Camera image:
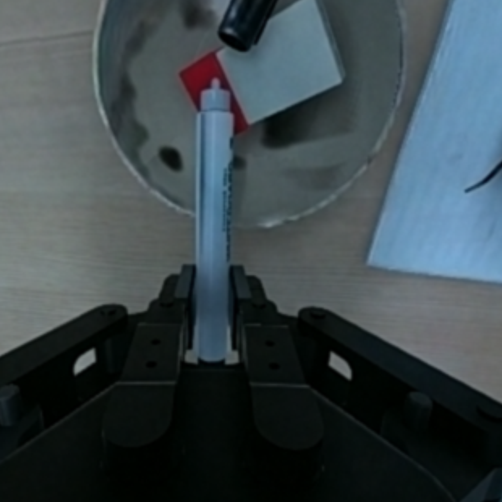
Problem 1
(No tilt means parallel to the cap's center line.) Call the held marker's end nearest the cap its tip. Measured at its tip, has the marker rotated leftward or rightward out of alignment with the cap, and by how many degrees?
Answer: Leftward, 25.1°
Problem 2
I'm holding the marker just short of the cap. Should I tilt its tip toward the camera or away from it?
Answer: Toward the camera.
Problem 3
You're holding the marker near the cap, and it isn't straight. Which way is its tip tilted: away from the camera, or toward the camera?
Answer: away
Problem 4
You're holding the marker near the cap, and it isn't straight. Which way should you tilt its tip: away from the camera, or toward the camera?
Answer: toward
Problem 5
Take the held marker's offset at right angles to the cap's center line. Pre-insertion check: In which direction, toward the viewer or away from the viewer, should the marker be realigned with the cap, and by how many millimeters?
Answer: Away from the viewer, 5 mm
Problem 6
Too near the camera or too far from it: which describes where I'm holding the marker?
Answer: Too near the camera.
